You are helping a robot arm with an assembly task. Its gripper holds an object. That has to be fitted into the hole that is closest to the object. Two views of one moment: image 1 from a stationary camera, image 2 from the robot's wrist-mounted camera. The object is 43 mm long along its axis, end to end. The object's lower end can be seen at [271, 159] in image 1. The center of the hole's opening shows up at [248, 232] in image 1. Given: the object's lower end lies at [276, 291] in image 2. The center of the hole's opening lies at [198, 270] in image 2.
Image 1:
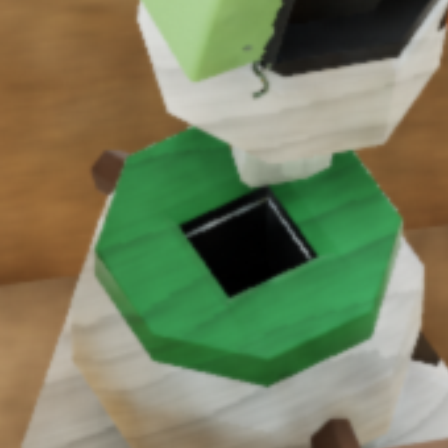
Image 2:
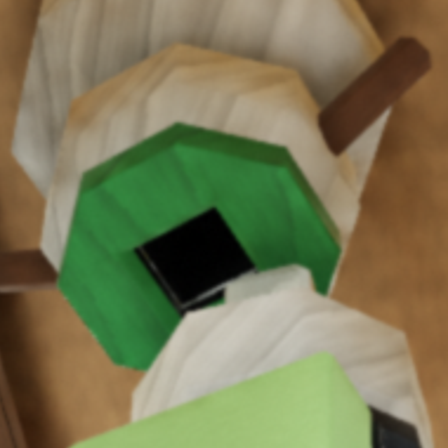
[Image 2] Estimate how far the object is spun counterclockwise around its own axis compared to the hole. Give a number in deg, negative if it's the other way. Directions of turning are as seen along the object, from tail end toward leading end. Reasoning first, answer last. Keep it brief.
Across its leading end, its midline runs from [242, 300] to [311, 283]
Matched to the hole, that would run from [245, 306] to [308, 277]
So it's rolled about 14° clockwise
So: -14

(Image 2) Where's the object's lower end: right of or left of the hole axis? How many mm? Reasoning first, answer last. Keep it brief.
Leading end at [276, 291], hole at [198, 270]
Gap along the axis ≈ 0.7 mm
Pushed straight in, it lands at [276, 287]
Its miss has a component of 77.9 px right
Scale that way ≈ 10.65 px/mm
Offset = 77.9 / 10.65 = 7.3 mm
So: right, 7.3 mm

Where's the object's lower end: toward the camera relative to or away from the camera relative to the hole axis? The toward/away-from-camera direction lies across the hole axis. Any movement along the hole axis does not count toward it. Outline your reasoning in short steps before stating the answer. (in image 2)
Image 2: leading end at [276, 291], hole at [198, 270]
Image 1: leading end at [271, 159], hole at [248, 232]
Let g be the gap along the axis, d the offset away from image 2's camera, and s the offset to the right in image 2
s ≈ 7.3 mm
In image 2 it looks 1.9 mm out along the axis: 0.51 g + 0.86 d - 0.03 s = 1.9
In image 1 it looks 1.9 mm across the axis (right is positive): 1.0 d - 0.02 s = 1.9
Solving: g = 0.7 mm, d = 2.0 mm
So: away
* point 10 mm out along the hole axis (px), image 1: [249, 164]
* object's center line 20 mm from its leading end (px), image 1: [291, 21]
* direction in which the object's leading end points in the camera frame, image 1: [-0.08, 0.56, 0.83]
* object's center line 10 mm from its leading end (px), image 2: [279, 357]
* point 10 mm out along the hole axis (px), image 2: [197, 327]
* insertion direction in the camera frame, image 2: [0.04, -0.55, 0.83]
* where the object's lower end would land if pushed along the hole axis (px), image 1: [270, 164]
